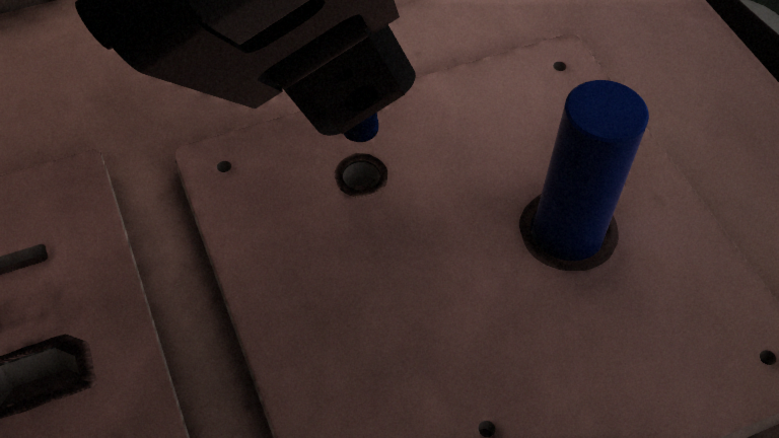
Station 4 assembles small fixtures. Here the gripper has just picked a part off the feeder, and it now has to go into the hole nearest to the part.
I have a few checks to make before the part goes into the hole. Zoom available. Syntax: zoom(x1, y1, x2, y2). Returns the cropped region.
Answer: zoom(280, 60, 420, 200)
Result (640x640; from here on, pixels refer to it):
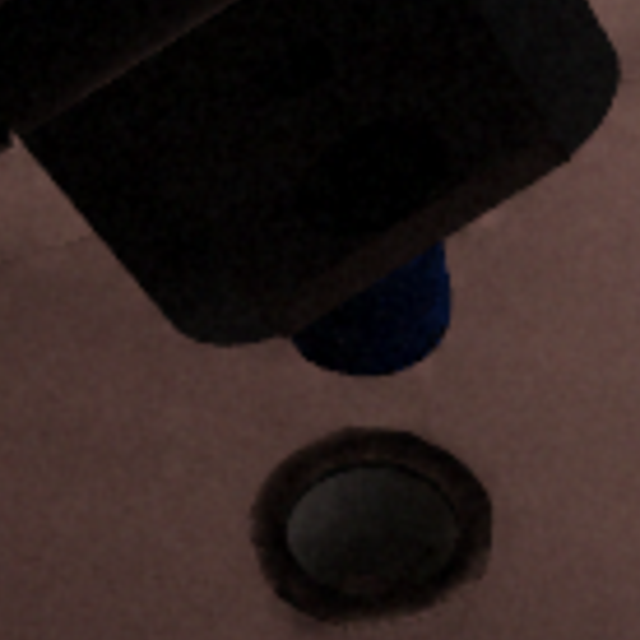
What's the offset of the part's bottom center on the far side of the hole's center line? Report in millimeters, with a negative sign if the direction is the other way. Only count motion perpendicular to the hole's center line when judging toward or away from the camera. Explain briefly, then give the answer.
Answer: Bottom at x=370, y=317, hole at x=372, y=526
Gap along the axis ≈ 15.9 mm
Pushed straight in, it lands at x=370, y=520
Its miss has a component of 6.2 px away from the camera
Scale that way ≈ 15.36 px/mm
Offset = 6.2 / 15.36 = 0.4 mm
Final answer: 0.4
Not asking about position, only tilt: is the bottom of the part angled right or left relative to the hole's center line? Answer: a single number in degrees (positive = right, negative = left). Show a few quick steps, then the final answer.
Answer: Bottom at x=370, y=317
10 mm back along its center line: x=345, y=183
If it were straight, that would be at x=369, y=176
The difference has a component of 23.5 px left
At about 21.56 px/mm, that's 23.5 / 21.56 = 1.1 mm
Its back end leans asin(1.1 / 10) = 6° that way, so its bottom points right
Final answer: 6
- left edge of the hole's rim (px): x=285, y=527
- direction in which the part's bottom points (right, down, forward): [0.09, 0.54, 0.84]
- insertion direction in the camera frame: [-0.02, 0.58, 0.82]
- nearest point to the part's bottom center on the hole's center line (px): x=371, y=323
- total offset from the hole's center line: 0.4 mm
